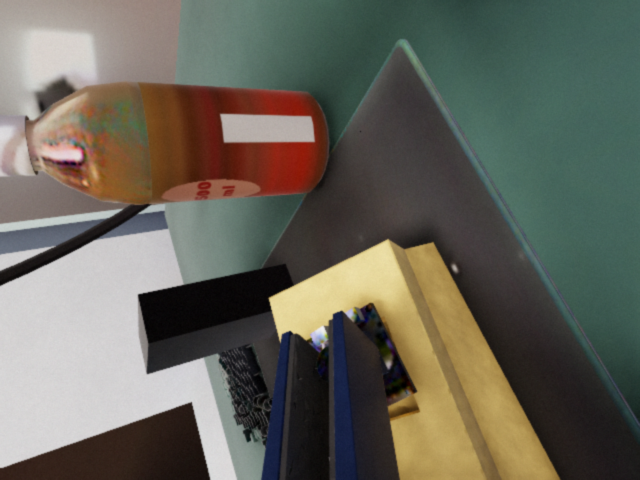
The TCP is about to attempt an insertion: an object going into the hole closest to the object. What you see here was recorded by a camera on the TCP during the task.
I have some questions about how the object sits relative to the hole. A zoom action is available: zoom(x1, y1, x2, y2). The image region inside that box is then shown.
zoom(240, 240, 470, 470)
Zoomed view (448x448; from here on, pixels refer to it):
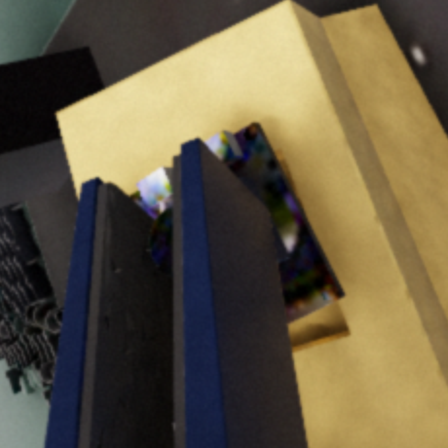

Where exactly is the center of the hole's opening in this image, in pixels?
(233, 265)

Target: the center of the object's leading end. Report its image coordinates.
(224, 245)

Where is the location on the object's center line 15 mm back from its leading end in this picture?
(193, 248)

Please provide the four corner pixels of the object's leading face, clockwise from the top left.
(122, 203), (259, 123), (346, 296), (189, 372)

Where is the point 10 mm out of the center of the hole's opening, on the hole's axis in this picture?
(213, 269)

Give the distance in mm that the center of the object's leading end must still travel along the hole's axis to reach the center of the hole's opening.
4 mm

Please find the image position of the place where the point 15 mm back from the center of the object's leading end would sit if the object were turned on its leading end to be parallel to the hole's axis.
(193, 250)

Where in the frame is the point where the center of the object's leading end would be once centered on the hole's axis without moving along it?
(225, 267)

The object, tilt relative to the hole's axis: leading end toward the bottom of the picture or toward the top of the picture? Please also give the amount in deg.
1° down

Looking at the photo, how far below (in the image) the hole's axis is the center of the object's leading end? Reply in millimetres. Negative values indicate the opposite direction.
-4

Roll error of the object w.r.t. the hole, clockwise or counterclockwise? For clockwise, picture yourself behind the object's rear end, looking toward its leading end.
counterclockwise
